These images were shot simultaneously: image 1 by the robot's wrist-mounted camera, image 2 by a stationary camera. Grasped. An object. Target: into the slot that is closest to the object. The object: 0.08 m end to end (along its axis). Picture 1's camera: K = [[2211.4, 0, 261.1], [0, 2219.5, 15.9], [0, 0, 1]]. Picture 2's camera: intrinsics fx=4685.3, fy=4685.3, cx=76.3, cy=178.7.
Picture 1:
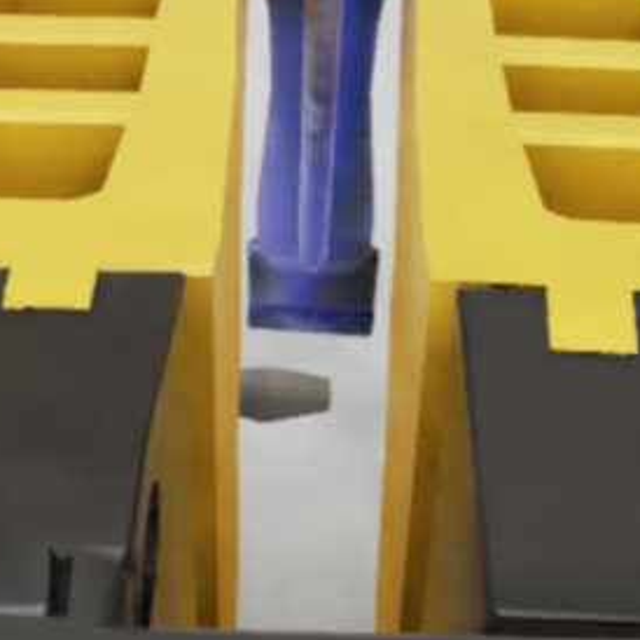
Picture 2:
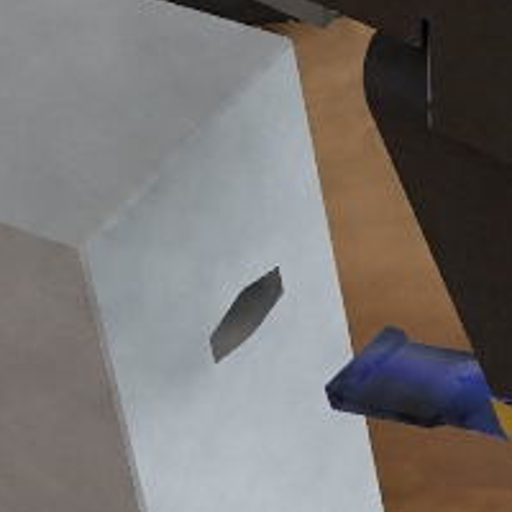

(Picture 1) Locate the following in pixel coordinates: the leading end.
(310, 318)
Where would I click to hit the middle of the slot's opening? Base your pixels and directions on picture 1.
(265, 394)
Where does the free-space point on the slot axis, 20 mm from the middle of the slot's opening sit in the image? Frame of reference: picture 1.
(263, 277)
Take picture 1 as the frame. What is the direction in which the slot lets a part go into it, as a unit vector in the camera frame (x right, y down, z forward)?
[0.01, 0.66, 0.76]
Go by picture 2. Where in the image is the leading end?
(358, 366)
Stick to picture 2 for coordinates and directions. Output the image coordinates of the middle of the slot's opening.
(246, 313)
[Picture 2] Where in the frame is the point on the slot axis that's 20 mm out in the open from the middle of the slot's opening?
(405, 367)
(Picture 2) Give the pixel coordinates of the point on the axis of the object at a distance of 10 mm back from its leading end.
(436, 383)
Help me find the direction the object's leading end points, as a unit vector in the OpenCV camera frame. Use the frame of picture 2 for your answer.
[-0.74, -0.14, 0.66]
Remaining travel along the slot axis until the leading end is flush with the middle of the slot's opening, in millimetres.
17.6 mm
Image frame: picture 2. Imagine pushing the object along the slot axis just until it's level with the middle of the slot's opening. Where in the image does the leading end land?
(218, 318)
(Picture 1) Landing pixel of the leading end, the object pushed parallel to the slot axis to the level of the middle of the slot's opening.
(309, 419)
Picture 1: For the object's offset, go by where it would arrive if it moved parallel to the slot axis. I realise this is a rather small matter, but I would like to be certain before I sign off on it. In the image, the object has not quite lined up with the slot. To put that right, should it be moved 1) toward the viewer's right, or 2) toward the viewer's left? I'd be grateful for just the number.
2
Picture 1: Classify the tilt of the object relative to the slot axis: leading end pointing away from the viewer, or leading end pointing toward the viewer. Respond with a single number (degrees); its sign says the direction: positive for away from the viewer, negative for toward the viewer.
+9
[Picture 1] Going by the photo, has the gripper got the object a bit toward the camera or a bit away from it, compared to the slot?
A bit toward the camera, 2.8 mm.
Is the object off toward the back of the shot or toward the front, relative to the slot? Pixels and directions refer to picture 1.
Toward the front
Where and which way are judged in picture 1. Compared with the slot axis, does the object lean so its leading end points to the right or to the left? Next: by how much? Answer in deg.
1° left
